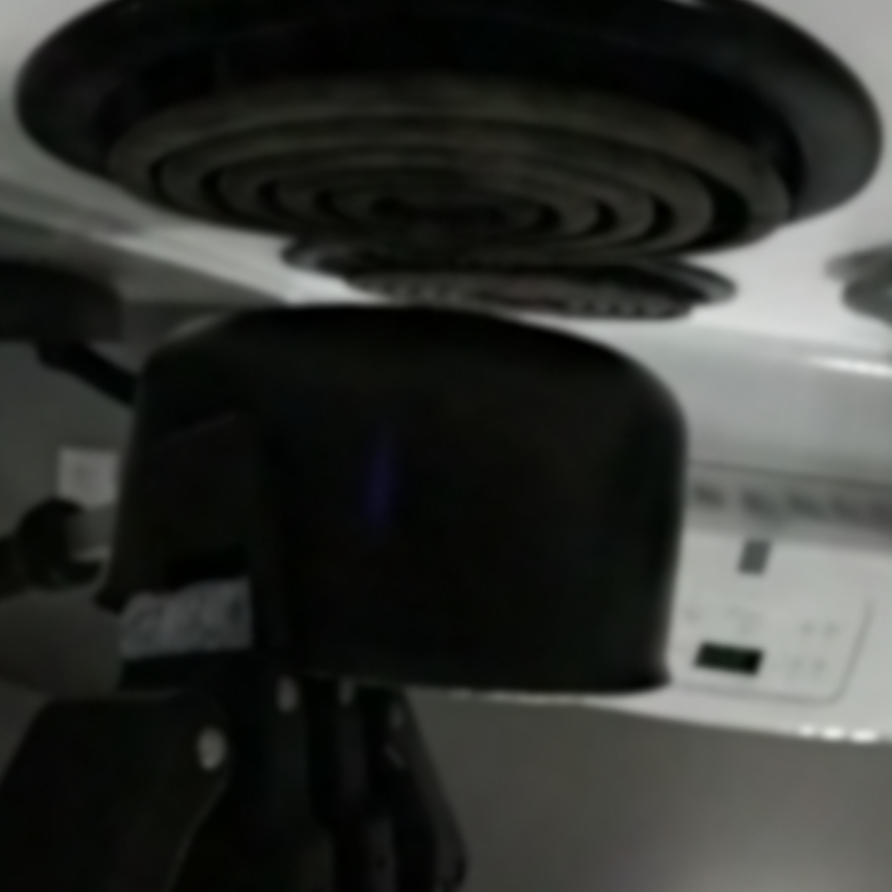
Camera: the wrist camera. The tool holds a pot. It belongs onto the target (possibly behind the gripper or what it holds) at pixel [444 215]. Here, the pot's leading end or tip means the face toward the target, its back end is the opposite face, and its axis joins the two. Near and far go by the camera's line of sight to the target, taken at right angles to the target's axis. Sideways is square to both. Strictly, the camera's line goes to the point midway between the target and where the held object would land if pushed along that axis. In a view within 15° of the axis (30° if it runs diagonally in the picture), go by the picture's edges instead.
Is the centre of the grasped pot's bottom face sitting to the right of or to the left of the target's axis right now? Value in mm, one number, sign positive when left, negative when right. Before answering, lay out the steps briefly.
Leading end at [416, 378], target at [444, 215]
Gap along the axis ≈ 38.3 mm
Pushed straight on, it lands at [425, 224]
Its miss has a component of 19.1 px left
Scale that way ≈ 4.09 px/mm
Offset = 19.1 / 4.09 = 4.7 mm
So: 4.7
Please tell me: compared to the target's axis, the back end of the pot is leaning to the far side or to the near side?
near side
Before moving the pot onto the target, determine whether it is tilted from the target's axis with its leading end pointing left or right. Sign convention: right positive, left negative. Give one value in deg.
0
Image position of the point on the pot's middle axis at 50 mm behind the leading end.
[391, 582]
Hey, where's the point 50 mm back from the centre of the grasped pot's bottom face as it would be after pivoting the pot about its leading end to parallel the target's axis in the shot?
[393, 574]
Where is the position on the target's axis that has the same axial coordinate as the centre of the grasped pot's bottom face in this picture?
[435, 381]
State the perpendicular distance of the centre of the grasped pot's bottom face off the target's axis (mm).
14.8 mm
